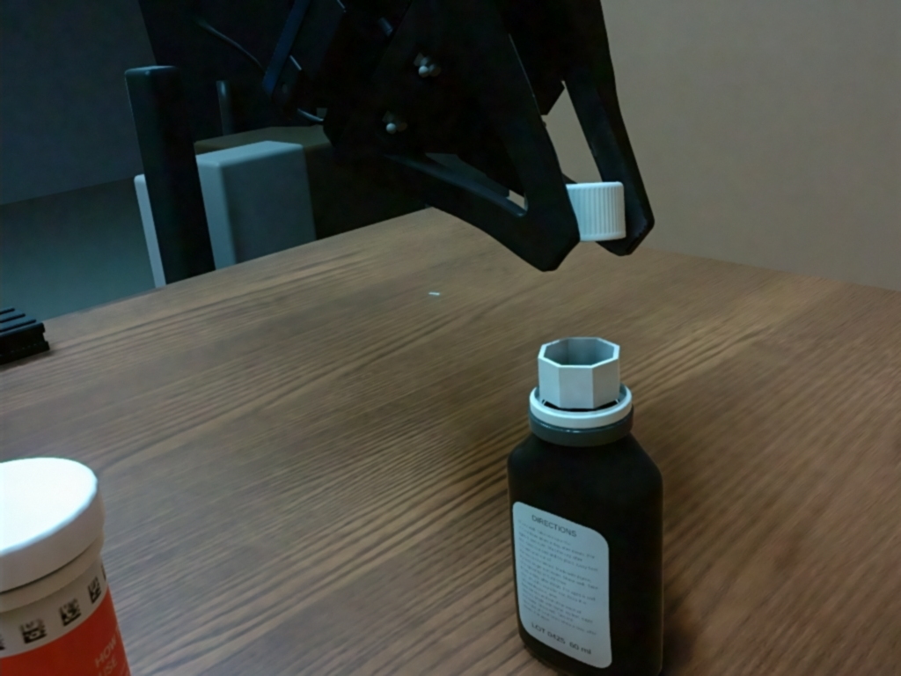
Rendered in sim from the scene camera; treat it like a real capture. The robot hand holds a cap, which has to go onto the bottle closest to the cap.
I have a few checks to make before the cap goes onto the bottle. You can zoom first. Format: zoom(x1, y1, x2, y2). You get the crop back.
zoom(390, 130, 690, 430)
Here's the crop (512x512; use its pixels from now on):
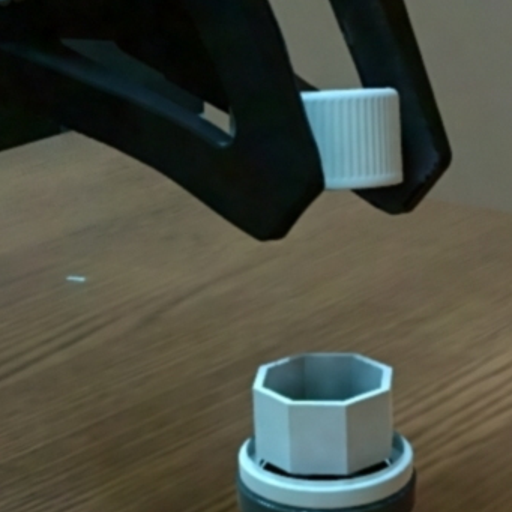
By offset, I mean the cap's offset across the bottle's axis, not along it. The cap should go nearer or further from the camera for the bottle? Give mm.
Nearer, 18 mm.
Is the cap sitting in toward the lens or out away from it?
out
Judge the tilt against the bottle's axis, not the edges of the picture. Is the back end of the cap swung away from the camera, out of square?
Yes
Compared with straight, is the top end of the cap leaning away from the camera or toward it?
Away
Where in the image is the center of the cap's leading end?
[315, 185]
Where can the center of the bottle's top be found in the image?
[322, 377]
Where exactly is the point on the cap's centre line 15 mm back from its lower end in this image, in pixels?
[313, 98]
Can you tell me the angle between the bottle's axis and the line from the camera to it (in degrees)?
67 degrees
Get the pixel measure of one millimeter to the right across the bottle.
6.0
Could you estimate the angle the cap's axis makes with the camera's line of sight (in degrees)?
86 degrees
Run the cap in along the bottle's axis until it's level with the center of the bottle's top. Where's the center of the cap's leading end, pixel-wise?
[320, 340]
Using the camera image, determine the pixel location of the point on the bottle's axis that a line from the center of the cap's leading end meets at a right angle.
[318, 215]
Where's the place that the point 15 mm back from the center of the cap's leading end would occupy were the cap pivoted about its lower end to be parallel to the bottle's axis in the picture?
[313, 100]
